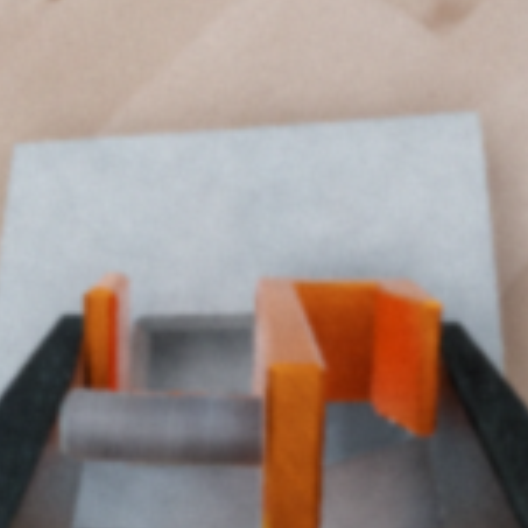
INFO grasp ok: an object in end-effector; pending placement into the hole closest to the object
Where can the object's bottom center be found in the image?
(255, 350)
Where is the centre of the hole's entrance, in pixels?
(281, 388)
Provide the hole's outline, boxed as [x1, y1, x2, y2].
[126, 303, 440, 469]
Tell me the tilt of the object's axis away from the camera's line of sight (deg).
13°
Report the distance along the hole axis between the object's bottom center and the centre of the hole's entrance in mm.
Unclear from nearly end-on: probably 1 to 18 mm. A look from the side would settle it.
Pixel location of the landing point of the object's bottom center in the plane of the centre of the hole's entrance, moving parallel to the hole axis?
(265, 363)
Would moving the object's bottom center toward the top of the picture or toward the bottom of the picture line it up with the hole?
Down
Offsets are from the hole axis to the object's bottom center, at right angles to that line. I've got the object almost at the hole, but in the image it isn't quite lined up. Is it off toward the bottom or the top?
top
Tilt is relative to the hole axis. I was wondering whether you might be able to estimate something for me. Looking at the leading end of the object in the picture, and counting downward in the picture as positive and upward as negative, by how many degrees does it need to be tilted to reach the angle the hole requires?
+26°
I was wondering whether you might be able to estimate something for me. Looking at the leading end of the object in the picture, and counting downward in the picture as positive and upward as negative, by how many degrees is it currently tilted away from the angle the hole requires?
-26°
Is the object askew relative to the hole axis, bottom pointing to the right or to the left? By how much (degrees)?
Left, 10°
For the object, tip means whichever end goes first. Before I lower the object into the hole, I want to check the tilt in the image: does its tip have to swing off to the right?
Yes
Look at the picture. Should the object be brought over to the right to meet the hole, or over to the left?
right
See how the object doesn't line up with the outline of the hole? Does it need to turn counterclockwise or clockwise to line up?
counterclockwise
